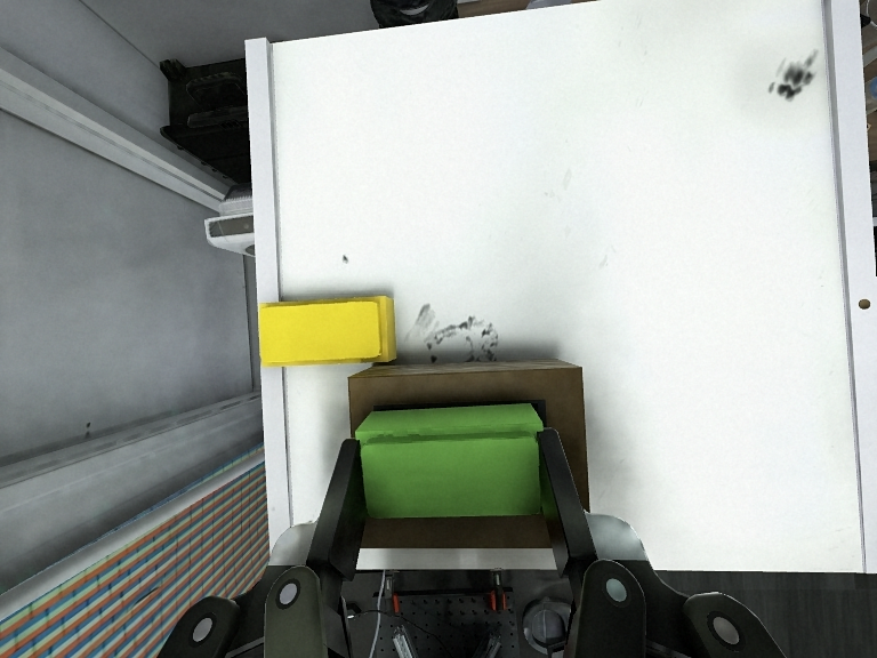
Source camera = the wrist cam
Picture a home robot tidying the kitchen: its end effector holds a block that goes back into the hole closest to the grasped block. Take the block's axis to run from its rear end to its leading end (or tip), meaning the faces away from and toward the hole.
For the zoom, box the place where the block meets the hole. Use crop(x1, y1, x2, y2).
crop(290, 290, 590, 590)
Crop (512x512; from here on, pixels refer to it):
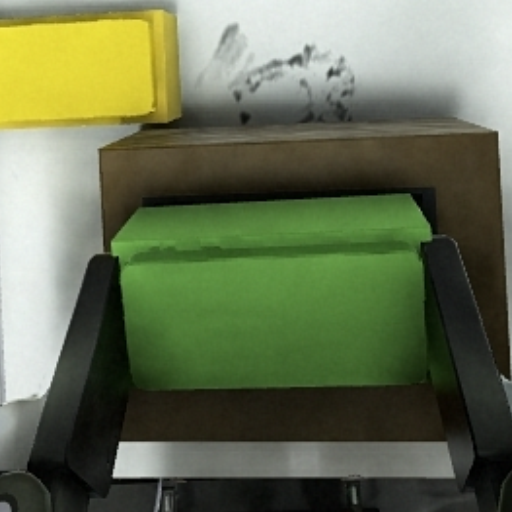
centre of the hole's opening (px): [289, 265]
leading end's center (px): [276, 266]
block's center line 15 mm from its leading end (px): [273, 299]
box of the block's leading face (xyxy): [138, 193, 418, 333]
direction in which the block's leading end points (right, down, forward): [0.08, -0.09, 0.99]
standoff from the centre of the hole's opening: 2 mm
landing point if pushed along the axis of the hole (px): [276, 262]
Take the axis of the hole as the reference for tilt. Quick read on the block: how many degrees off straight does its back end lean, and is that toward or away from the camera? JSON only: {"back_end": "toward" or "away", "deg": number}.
{"back_end": "away", "deg": 5.3}
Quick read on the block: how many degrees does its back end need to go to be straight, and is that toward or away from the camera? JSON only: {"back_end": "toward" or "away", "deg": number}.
{"back_end": "toward", "deg": 5.3}
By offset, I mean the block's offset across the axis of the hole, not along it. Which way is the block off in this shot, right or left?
It's off to the left.
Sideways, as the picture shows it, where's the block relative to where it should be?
Too far left
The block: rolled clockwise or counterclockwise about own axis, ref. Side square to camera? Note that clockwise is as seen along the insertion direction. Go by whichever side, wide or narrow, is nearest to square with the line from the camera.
counterclockwise
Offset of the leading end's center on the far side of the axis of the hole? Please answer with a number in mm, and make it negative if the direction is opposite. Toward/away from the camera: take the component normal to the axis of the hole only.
-1
